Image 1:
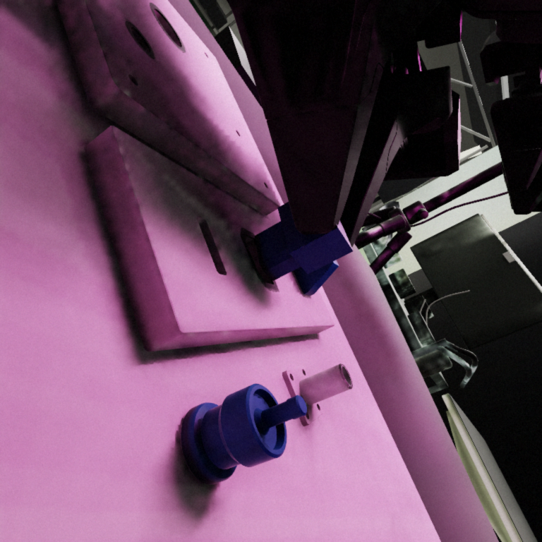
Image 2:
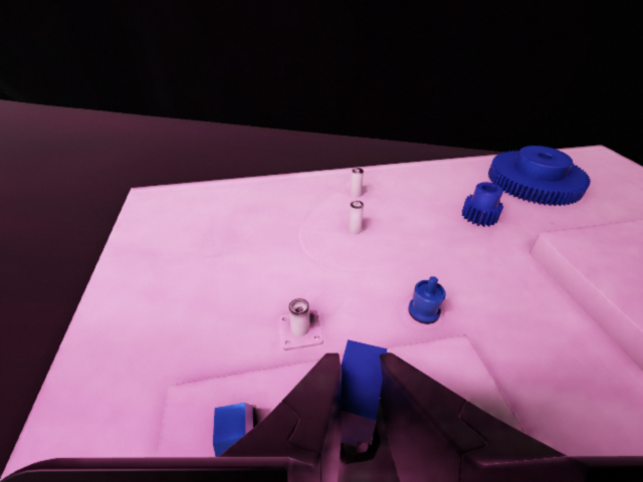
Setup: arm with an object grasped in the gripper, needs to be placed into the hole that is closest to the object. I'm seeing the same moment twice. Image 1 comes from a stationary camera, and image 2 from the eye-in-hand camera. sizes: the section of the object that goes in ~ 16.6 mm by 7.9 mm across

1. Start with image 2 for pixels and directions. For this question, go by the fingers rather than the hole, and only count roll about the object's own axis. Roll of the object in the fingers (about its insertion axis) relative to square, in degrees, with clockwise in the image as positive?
16°
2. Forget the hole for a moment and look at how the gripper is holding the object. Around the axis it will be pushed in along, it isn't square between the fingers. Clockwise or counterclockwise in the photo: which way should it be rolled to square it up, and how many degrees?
counterclockwise, 16 degrees
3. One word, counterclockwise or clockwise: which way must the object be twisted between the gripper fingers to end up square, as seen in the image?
counterclockwise
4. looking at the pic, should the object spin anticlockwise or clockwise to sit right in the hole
anticlockwise
